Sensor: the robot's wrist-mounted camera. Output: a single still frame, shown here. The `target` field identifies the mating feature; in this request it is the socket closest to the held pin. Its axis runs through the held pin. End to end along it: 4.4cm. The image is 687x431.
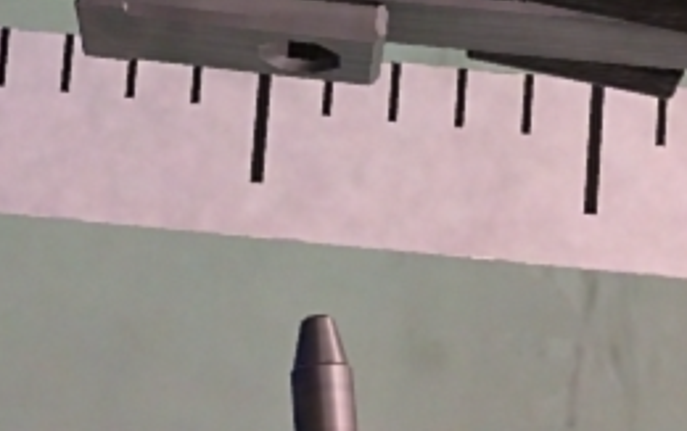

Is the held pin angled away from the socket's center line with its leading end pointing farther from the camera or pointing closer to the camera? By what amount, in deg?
0 degrees
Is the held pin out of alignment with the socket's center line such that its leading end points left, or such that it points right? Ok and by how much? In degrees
10 degrees left
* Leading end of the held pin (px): (317, 318)
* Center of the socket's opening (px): (299, 55)
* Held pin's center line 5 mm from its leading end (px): (322, 380)
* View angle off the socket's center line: 69 degrees
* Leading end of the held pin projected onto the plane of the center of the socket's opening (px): (343, 59)
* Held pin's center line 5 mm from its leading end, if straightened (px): (310, 380)
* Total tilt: 10 degrees
